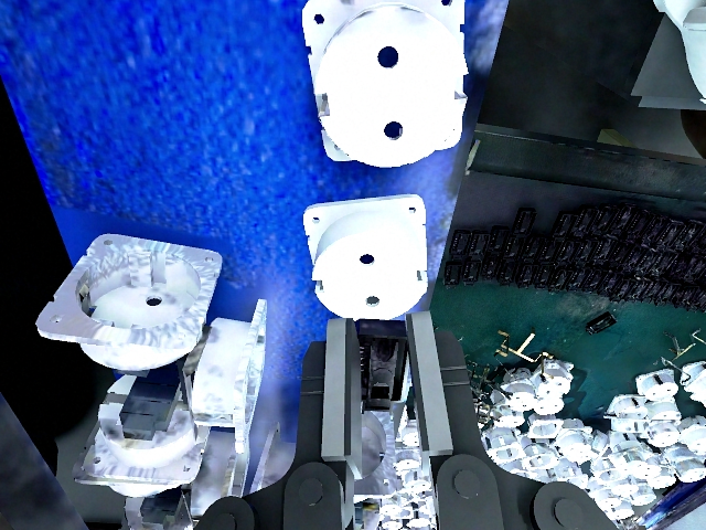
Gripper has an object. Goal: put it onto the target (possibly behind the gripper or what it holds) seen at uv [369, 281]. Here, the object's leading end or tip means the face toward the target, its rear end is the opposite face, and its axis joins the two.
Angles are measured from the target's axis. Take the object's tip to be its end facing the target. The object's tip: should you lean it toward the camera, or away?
toward
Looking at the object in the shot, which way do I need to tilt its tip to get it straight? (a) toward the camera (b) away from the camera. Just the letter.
a
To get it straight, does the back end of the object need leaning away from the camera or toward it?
Away from the camera
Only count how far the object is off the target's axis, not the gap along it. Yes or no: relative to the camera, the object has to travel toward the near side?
Yes
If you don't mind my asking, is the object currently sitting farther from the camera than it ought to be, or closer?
farther
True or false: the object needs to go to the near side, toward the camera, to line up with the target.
True
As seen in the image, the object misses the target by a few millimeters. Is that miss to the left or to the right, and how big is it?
To the right, 2.0 mm
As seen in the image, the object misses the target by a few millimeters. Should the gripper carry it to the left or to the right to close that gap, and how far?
To the left, 2.0 mm
